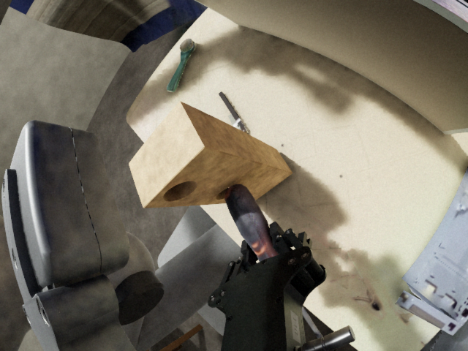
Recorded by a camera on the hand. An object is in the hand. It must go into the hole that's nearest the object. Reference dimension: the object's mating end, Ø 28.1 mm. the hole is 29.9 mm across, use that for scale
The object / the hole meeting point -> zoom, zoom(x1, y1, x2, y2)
zoom(160, 140, 280, 260)
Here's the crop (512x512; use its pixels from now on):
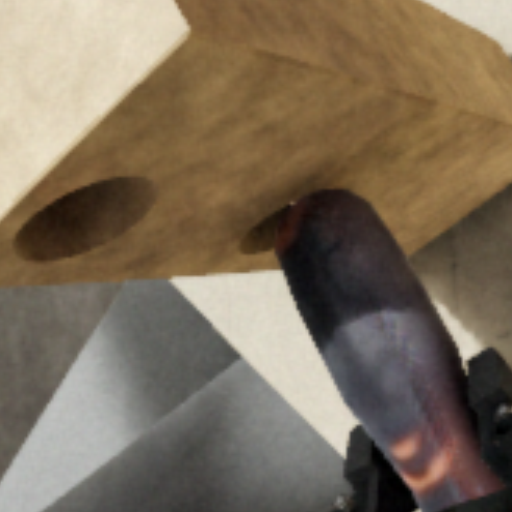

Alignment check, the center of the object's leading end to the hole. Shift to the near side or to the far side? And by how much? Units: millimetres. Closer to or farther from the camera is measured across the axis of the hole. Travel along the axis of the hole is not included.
Unclear from this view: somewhere between 5.0 mm to the far side and 16.0 mm to the far side. A closer look or another angle would help.

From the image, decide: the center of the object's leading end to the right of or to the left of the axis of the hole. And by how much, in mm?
6.0 mm right

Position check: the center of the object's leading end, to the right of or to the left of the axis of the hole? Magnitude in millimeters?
6.0 mm right

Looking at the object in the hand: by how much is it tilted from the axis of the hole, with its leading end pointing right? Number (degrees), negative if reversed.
1

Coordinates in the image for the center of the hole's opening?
(291, 223)

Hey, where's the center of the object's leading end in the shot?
(306, 200)

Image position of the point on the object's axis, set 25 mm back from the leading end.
(356, 289)

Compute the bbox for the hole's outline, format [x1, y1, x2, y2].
[238, 190, 343, 254]

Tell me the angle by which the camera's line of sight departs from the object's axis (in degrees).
71

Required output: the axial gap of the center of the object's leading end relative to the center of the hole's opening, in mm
0.9

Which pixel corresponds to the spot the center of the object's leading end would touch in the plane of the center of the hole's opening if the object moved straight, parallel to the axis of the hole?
(304, 197)
